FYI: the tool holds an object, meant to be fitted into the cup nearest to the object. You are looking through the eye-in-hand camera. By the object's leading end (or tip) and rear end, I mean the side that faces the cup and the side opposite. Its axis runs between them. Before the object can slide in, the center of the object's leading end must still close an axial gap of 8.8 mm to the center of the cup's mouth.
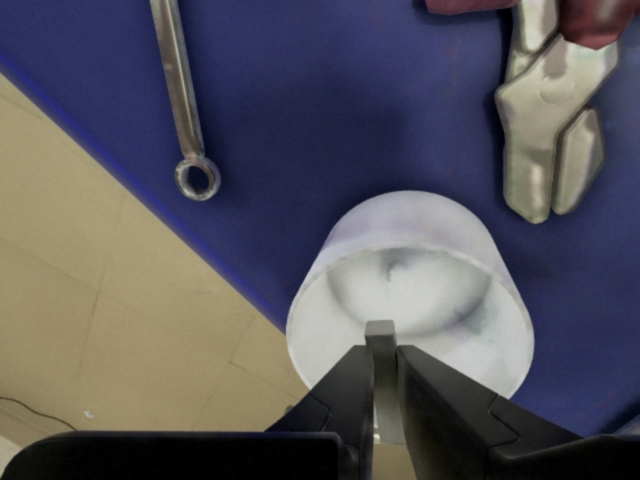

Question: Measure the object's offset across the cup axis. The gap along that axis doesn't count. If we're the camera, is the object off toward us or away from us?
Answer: away from us
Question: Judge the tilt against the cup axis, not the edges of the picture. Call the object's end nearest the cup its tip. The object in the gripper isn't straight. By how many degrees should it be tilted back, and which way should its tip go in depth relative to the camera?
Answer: 6.4°, tip toward the camera
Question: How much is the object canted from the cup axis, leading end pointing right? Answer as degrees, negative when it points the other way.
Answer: -0.5
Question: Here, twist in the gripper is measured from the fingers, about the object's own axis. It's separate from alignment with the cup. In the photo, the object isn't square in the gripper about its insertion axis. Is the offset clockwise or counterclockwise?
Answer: Counterclockwise
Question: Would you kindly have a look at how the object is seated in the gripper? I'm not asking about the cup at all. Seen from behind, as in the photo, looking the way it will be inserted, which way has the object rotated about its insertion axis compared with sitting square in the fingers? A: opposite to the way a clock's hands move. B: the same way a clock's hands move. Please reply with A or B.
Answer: A
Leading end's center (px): (387, 374)
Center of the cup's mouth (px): (401, 349)
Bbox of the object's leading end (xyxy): [366, 318, 406, 423]
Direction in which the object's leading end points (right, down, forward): [0.19, -0.35, 0.92]
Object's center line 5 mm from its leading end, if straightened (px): (386, 388)
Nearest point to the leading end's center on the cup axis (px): (401, 372)
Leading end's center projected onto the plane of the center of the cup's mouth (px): (388, 351)
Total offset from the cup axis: 4 mm
